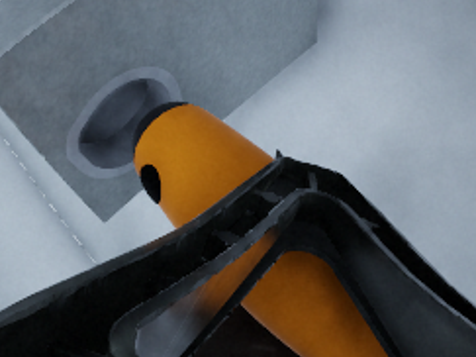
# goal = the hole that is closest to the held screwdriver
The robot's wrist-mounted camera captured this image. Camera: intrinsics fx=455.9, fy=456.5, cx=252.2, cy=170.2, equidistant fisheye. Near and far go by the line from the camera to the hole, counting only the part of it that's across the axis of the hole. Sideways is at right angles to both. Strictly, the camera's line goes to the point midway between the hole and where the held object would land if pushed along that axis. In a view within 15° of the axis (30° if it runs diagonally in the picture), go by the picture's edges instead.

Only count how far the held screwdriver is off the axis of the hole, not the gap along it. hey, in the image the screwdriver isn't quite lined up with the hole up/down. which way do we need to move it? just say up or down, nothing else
down

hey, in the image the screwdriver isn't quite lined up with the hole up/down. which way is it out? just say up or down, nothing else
up

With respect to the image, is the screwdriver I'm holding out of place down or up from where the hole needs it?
up

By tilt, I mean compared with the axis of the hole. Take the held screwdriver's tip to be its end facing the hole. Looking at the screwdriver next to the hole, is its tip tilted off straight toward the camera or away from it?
Its tip is tilted off away from the camera.

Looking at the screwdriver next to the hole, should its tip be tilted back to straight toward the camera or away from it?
Its tip should be tilted back toward the camera.

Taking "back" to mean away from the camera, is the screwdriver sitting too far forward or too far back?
too far forward

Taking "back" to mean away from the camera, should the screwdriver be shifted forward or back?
back

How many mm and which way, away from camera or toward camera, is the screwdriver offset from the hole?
3.7 mm toward the camera.
